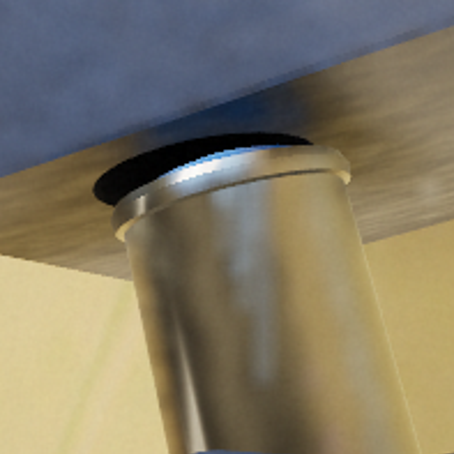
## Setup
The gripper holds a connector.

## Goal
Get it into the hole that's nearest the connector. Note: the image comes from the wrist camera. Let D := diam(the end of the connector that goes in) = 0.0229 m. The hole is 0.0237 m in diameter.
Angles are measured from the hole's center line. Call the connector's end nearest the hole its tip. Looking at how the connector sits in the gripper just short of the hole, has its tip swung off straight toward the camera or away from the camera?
Its tip has swung 4° toward the camera.

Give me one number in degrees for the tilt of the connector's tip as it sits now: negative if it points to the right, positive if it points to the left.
+3°

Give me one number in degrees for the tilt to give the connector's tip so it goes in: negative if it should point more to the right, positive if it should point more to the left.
-3°

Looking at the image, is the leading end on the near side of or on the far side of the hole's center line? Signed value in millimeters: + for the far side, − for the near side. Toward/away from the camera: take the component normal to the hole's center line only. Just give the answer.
-9.5

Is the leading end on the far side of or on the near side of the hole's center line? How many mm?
9.5 mm to the near side

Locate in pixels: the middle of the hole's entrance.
(206, 174)

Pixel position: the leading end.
(223, 159)

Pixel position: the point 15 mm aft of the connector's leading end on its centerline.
(261, 315)

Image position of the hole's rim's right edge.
(317, 154)

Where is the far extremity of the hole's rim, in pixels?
(212, 204)

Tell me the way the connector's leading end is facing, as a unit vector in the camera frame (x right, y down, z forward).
[-0.25, -0.92, 0.31]

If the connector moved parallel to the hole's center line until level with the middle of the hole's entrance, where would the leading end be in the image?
(220, 142)

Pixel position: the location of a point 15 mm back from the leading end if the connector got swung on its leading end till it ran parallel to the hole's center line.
(251, 315)

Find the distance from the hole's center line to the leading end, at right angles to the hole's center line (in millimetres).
9.7
